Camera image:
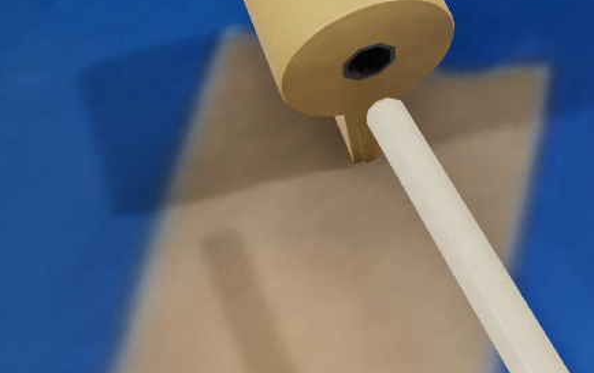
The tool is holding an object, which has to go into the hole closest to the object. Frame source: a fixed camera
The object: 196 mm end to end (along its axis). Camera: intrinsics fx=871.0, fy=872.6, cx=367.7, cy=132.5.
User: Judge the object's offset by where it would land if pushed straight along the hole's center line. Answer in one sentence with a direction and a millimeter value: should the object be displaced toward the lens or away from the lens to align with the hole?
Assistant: It should be displaced 1.6 mm away from the lens.

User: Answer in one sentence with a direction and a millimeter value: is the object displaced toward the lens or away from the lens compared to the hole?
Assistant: It is displaced 1.6 mm toward the lens.

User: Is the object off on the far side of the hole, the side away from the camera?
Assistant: No

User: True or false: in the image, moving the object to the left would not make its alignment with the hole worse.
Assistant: False

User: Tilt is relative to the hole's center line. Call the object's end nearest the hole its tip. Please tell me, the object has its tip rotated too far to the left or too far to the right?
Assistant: Too far to the left.
